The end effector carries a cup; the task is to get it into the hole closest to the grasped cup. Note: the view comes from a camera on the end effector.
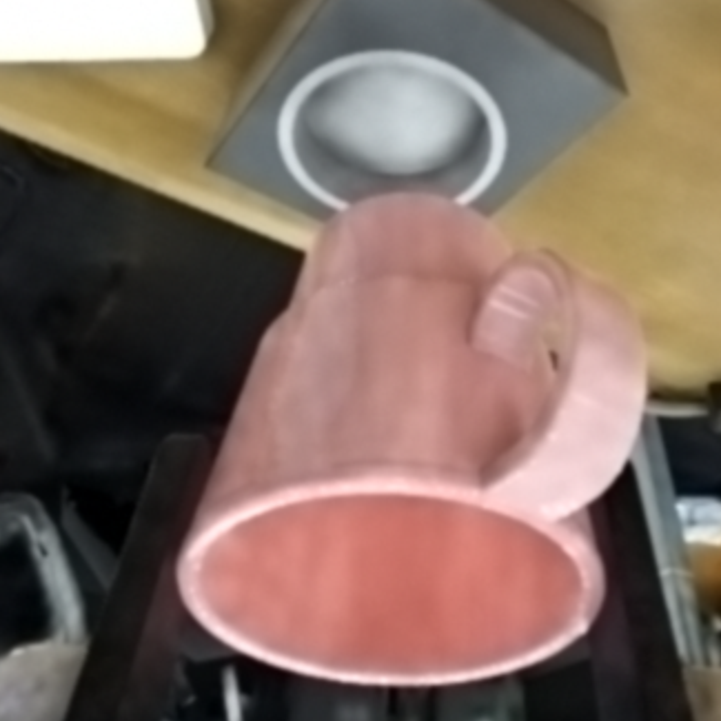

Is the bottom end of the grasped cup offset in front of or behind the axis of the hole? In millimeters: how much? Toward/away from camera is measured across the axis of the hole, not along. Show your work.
Leading end at x=410, y=271, hole at x=392, y=144
Gap along the axis ≈ 34.9 mm
Pushed straight in, it lands at x=416, y=164
Its miss has a component of 18.2 px away from the viewer
Scale that way ≈ 2.82 px/mm
Offset = 18.2 / 2.82 = 6.5 mm
=> Behind, 6.5 mm
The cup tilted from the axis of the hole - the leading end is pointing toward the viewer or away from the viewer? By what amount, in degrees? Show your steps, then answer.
If it were straight, the cup would be seen about 52° from end-on
It's seen about 46° from end-on
Its tail end leans 52 - 46 = 6° toward the viewer, so its leading end points away from the viewer
=> Away, 6°
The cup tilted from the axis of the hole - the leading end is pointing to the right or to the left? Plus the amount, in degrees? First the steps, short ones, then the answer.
Leading end at x=410, y=271
50 mm back along its center line: x=397, y=493
If it were straight, that would be at x=399, y=509
The difference has a component of 3.4 px to the left
At about 5.99 px/mm, that's 3.4 / 5.99 = 0.6 mm
Its tail end leans asin(0.6 / 50) = 1° that way, so its leading end points to the right
=> Right, 1°
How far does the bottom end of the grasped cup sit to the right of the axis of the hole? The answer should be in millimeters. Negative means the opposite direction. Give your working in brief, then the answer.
Leading end at x=410, y=271, hole at x=392, y=144
Gap along the axis ≈ 34.9 mm
Pushed straight in, it lands at x=416, y=164
Its miss has a component of 25.3 px to the right
Scale that way ≈ 3.84 px/mm
Offset = 25.3 / 3.84 = 6.6 mm
=> 6.6
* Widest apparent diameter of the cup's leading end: 209 px
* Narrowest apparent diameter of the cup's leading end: 150 px
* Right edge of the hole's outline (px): x=491, y=151
